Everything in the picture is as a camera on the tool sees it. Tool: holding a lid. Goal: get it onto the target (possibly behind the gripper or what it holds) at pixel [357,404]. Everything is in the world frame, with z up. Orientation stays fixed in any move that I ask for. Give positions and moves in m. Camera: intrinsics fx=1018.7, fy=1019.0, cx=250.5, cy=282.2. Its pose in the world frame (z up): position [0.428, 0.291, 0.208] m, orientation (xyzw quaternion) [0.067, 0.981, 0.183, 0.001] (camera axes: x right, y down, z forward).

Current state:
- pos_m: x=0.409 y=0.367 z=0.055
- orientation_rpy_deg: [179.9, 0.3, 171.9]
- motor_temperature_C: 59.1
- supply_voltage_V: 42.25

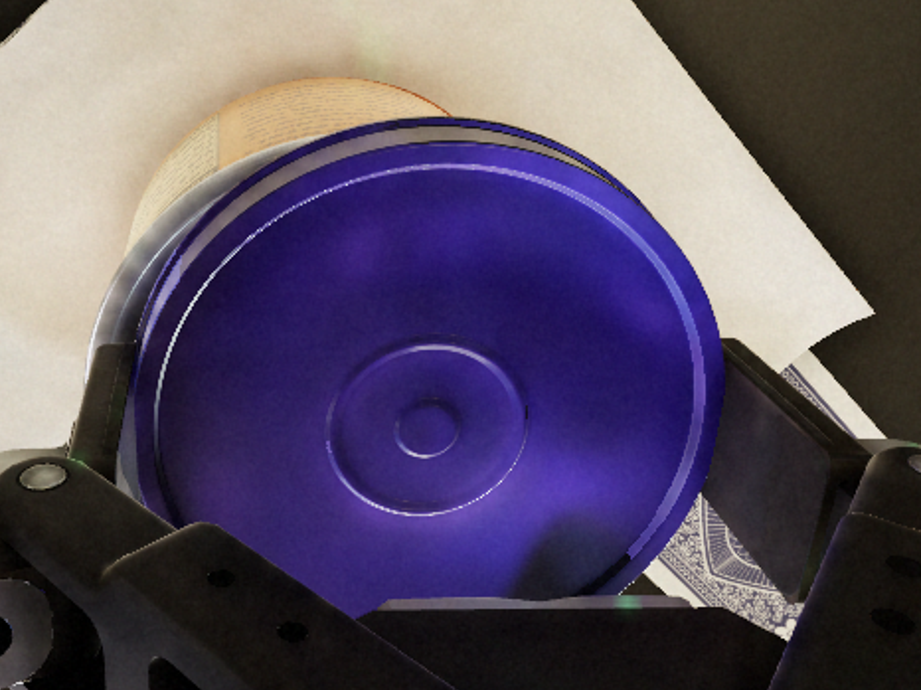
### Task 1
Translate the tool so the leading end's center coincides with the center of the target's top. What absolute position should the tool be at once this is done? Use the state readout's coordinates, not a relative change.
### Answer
x=0.418 y=0.369 z=0.052

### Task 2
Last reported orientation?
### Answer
[179.9, 0.3, 171.9]
